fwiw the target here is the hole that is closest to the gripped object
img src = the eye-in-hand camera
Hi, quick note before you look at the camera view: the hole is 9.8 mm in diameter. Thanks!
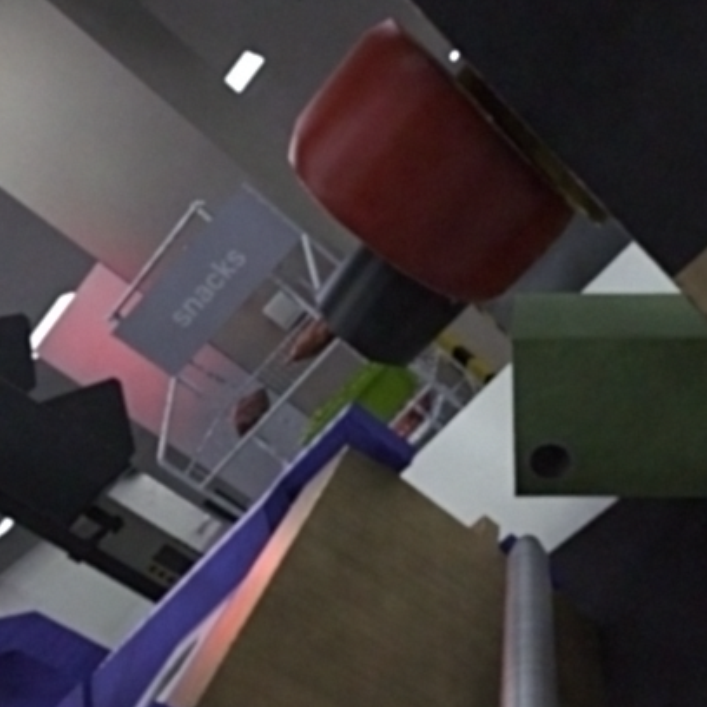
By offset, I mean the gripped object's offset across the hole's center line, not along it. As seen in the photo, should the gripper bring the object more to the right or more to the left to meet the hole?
It should bring it more to the right.

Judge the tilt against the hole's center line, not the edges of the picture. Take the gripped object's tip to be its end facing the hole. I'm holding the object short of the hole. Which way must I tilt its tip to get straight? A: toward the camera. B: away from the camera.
A

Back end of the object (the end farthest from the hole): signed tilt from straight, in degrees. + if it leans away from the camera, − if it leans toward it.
-9°

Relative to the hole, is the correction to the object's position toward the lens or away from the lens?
Toward the lens

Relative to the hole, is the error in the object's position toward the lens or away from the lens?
Away from the lens
